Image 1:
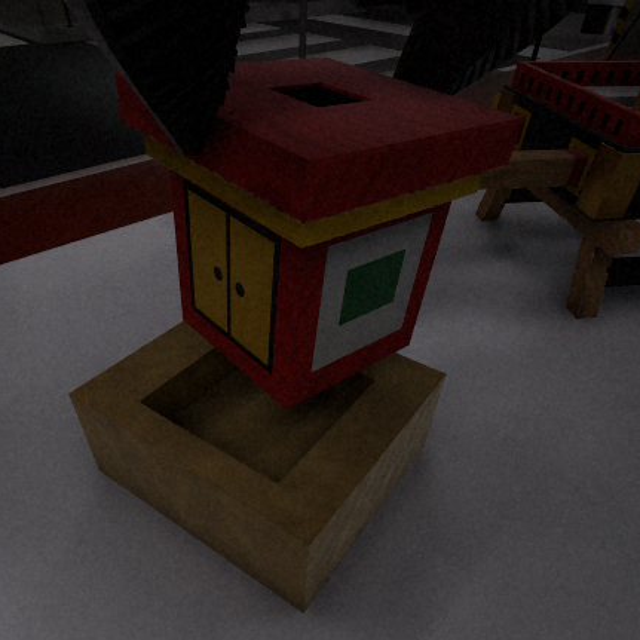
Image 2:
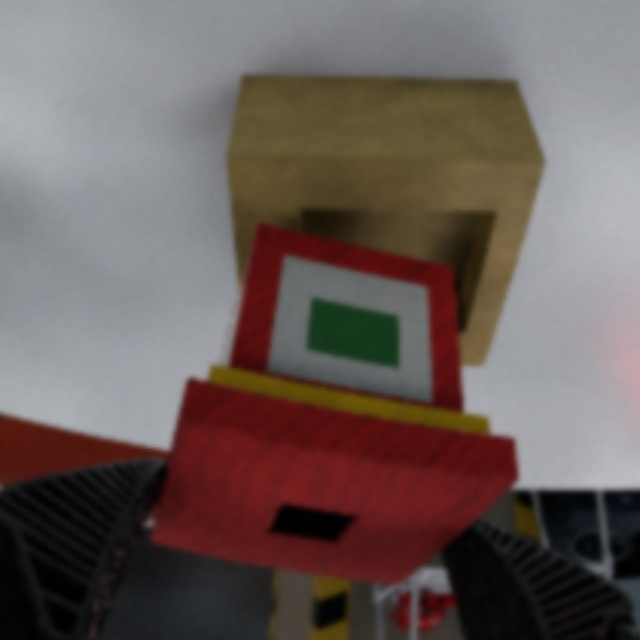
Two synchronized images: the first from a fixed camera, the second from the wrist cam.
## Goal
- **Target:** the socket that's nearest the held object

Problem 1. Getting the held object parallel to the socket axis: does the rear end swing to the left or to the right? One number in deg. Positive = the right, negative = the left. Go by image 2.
2

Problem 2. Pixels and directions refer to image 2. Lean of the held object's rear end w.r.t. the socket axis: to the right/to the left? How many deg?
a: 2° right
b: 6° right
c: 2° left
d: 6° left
c
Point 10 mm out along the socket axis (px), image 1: (260, 367)

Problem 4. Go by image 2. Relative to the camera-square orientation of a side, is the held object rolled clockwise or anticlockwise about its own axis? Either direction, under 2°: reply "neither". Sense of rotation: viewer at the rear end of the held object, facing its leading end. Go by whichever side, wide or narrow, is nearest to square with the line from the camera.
Clockwise
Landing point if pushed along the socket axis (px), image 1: (295, 364)

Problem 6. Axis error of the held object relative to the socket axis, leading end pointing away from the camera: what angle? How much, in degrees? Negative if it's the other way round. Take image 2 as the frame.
2

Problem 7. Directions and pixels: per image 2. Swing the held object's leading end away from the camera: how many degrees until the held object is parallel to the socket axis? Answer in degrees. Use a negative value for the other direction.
-2
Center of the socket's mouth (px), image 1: (260, 390)
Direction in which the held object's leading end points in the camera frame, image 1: [-0.08, 0.70, 0.71]
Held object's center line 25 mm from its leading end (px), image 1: (303, 262)
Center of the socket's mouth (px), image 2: (390, 277)
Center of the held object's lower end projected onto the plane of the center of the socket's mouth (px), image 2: (331, 273)
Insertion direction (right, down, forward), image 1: [-0.03, 0.70, 0.72]
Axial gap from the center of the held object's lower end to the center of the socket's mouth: 13.4 mm
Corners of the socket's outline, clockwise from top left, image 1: (138, 401), (248, 323), (375, 380), (277, 484)
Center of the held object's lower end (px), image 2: (330, 308)

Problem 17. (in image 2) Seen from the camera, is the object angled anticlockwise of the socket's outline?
No

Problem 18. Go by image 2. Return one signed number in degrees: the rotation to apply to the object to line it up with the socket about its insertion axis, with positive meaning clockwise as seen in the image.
-14
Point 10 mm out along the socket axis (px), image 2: (392, 302)

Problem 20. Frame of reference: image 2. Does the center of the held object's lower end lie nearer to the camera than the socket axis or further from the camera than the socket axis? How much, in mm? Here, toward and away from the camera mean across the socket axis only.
2.4 mm nearer

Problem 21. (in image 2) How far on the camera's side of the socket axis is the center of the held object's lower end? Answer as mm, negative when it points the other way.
2.4
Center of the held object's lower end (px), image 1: (296, 333)
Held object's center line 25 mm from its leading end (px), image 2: (325, 378)
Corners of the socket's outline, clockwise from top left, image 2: (298, 208), (497, 211), (465, 332), (298, 330)

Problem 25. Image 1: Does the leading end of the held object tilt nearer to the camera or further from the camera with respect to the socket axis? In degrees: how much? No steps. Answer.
1° nearer

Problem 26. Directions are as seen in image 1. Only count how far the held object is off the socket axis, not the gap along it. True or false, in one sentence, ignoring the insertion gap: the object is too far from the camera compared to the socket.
True, it is too far from the camera.
